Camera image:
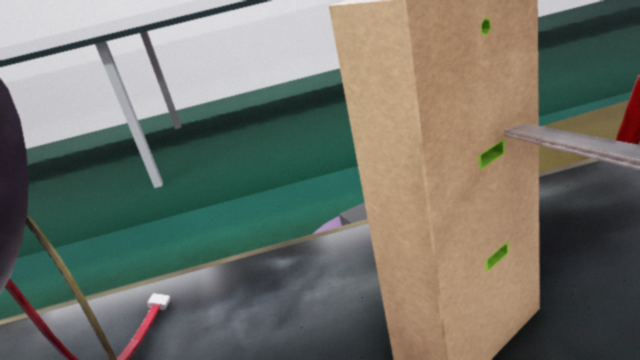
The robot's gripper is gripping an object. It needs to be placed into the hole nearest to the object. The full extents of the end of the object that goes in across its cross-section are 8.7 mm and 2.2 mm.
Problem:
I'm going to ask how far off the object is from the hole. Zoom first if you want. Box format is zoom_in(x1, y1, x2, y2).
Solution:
zoom_in(400, 0, 640, 240)
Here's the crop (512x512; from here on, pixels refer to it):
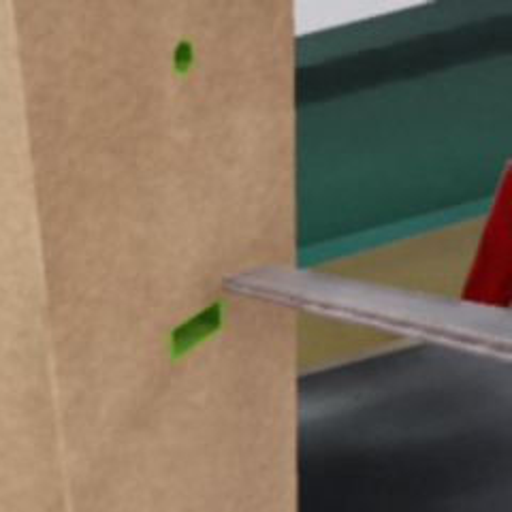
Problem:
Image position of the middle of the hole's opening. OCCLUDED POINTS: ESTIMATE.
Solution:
(196, 328)
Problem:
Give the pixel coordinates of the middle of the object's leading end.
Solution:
(245, 277)
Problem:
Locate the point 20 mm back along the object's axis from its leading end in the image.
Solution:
(398, 311)
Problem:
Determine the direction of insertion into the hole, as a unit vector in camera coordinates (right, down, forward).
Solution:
[-0.62, -0.22, 0.75]
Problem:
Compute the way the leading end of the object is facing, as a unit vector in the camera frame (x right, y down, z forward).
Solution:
[-0.47, -0.27, 0.84]
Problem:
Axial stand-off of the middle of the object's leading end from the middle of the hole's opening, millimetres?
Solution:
4.3 mm
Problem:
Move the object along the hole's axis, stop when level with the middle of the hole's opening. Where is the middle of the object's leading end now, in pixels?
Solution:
(213, 272)
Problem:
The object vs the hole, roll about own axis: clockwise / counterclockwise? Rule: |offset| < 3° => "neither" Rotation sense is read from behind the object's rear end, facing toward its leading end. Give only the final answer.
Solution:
clockwise
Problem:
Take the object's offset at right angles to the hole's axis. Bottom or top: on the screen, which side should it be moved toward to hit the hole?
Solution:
bottom
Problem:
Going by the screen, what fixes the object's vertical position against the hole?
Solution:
Bring it lower
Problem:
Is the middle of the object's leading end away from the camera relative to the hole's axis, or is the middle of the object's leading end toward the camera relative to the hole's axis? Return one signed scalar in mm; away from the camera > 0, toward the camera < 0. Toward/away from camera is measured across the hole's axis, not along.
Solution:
0.8
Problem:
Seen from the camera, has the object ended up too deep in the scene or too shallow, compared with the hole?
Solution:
Too deep
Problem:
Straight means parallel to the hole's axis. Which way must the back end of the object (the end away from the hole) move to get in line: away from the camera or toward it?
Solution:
Away from the camera
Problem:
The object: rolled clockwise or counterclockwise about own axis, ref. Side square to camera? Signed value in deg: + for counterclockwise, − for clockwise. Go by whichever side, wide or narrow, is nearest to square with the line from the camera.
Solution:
19.1
